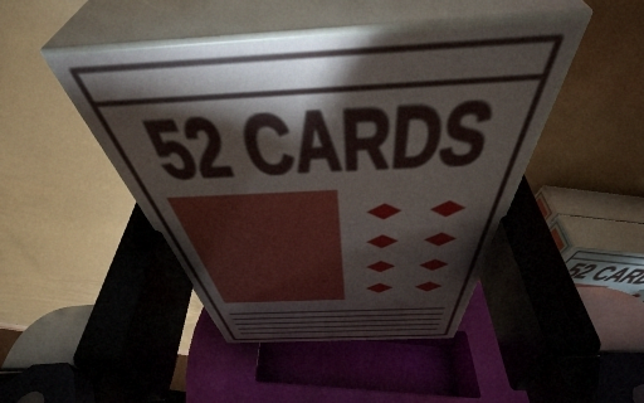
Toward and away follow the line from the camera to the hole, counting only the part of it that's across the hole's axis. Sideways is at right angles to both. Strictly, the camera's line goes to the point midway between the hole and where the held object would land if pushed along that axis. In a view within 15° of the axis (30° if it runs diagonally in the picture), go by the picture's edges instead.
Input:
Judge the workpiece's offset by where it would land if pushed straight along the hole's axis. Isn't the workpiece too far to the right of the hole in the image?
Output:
No
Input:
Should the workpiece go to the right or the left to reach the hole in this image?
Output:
The right
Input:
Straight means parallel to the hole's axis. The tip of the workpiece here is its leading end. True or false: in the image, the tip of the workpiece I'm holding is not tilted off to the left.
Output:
True
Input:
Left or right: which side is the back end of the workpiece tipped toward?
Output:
Left
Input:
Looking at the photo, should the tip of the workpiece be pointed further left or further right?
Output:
It should be pointed further left.
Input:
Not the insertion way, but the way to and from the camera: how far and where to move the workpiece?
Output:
2 mm closer to the camera
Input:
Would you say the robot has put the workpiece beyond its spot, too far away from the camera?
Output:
Yes
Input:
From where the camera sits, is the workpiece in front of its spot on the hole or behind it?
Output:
behind
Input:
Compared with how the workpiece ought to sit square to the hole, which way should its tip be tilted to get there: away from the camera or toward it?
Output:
Toward it
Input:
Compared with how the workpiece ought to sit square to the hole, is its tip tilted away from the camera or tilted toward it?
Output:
Away from the camera
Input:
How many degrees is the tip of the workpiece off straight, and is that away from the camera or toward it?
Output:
7°, away from the camera
